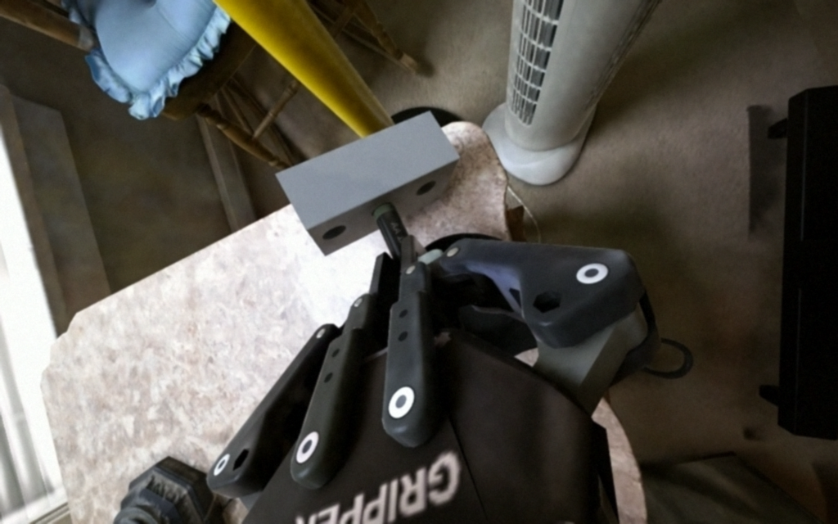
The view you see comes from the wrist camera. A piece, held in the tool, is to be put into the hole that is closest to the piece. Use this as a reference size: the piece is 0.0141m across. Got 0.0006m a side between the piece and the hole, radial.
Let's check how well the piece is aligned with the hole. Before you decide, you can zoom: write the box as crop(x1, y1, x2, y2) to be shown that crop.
crop(330, 170, 430, 270)
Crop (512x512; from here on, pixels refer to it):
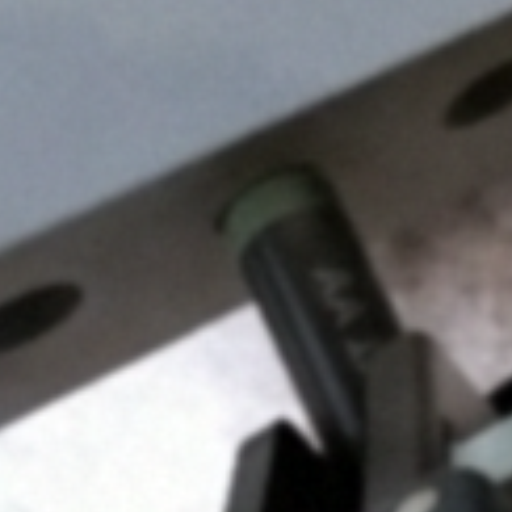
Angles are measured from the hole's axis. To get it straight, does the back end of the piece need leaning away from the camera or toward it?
Away from the camera
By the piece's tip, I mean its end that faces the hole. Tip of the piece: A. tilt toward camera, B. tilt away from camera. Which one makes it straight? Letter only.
A
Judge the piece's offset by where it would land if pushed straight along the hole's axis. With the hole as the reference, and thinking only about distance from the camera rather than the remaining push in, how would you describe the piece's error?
Closer to the camera than the target
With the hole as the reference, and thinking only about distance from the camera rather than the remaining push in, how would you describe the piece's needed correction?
Further from the camera
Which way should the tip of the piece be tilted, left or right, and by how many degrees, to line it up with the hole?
Left, 5 degrees
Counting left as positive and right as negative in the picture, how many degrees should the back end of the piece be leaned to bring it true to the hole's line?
-5°
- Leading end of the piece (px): (276, 203)
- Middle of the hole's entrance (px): (269, 201)
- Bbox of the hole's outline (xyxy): [213, 163, 323, 237]
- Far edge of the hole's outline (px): (280, 219)
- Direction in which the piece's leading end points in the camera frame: [-0.41, -0.84, 0.37]
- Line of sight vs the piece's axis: 56 degrees
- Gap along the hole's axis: 3.6 mm
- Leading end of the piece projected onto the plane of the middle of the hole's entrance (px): (261, 177)
